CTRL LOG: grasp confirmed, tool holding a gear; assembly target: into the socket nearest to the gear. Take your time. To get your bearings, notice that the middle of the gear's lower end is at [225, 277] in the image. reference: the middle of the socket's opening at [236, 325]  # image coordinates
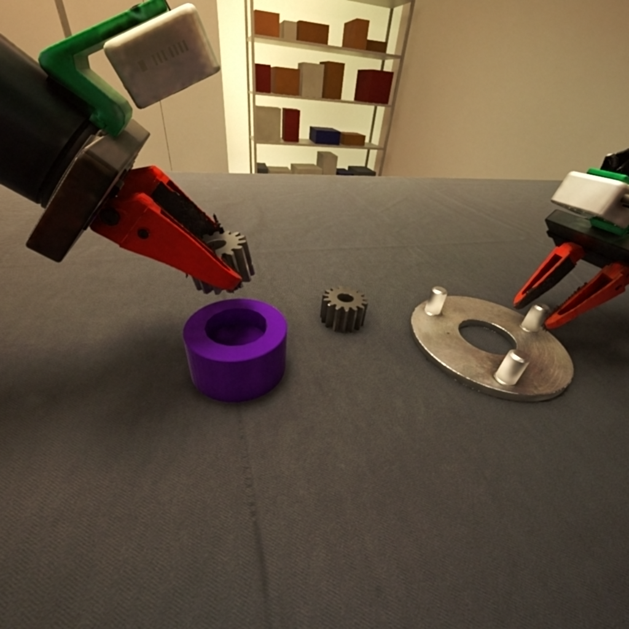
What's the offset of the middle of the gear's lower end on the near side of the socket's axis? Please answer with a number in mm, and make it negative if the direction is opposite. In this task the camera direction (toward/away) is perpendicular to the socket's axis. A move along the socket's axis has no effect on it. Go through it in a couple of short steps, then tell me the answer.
Lower end at [225, 277], socket at [236, 325]
Gap along the axis ≈ 26.3 mm
Pushed straight in, it lands at [227, 307]
Its miss has a component of 18.3 px to the far side
Scale that way ≈ 0.8 px/mm
Offset = 18.3 / 0.8 = 22.9 mm
=> -22.9
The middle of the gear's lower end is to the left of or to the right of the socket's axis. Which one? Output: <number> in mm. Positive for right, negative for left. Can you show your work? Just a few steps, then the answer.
Lower end at [225, 277], socket at [236, 325]
Gap along the axis ≈ 26.3 mm
Pushed straight in, it lands at [227, 307]
Its miss has a component of 7.1 px left
Scale that way ≈ 1.41 px/mm
Offset = 7.1 / 1.41 = 5.0 mm
=> -5.0
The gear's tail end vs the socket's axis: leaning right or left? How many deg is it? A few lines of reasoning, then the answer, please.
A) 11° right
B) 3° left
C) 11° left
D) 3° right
Lower end at [225, 277]
20 mm back along its center line: [216, 252]
If it were straight, that would be at [222, 251]
The difference has a component of 5.8 px left
At about 1.55 px/mm, that's 5.8 / 1.55 = 3.7 mm
Its tail end leans asin(3.7 / 20) = 11° that way, so its lower end points right
=> C
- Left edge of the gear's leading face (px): [194, 283]
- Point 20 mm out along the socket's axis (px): [234, 302]
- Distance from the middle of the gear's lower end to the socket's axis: 23.3 mm
